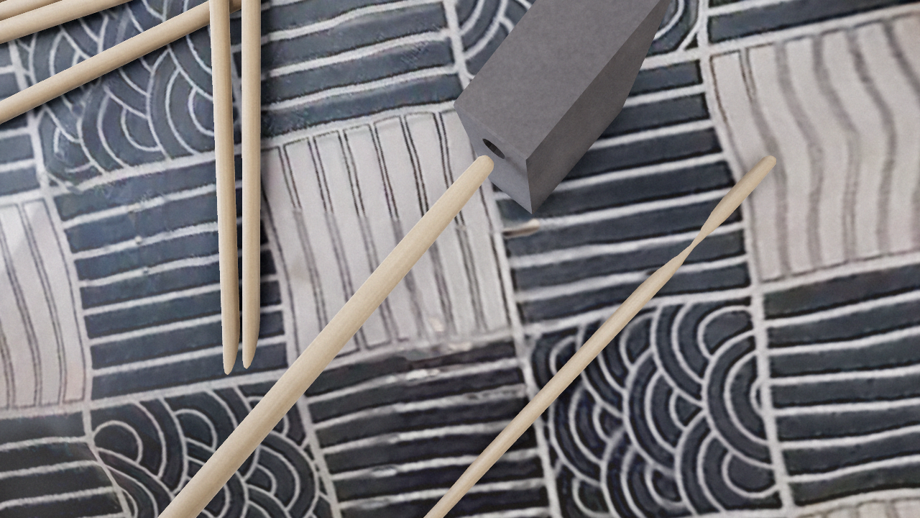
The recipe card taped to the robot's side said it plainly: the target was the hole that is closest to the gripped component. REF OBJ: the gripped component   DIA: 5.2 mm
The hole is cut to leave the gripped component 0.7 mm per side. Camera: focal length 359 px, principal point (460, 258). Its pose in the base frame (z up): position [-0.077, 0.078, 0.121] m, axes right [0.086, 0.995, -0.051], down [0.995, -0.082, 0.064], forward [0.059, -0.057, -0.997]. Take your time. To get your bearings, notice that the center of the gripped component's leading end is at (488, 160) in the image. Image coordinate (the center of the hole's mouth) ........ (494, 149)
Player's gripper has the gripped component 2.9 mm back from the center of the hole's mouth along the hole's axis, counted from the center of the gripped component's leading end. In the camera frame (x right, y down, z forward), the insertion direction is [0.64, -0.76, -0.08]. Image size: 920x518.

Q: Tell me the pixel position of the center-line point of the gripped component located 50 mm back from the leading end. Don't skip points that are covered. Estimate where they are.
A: (324, 348)
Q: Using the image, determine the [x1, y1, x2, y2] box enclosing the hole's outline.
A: [482, 138, 505, 159]
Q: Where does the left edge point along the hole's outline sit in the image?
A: (482, 138)
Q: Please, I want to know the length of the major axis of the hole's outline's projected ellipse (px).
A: 30 px
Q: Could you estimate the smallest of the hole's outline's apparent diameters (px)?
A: 6 px
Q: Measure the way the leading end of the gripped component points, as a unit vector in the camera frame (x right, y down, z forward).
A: [0.64, -0.76, 0.12]
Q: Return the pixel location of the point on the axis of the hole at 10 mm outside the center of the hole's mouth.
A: (464, 185)
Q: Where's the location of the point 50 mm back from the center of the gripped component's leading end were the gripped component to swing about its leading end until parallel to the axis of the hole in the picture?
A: (341, 338)
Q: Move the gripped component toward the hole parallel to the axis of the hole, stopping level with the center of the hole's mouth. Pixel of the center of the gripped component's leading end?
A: (497, 149)
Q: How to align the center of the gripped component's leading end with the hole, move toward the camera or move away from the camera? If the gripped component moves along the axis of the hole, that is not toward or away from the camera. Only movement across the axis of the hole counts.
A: away
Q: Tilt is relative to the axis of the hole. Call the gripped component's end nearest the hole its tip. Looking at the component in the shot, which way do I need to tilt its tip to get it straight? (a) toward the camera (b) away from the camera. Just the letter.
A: a
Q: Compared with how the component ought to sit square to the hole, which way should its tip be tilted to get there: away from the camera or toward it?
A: Toward it
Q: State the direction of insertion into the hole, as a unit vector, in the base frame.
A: [-0.71, 0.71, 0.00]
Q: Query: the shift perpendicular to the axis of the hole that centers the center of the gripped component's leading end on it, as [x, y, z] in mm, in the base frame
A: [-0.6, -0.6, -2.1]
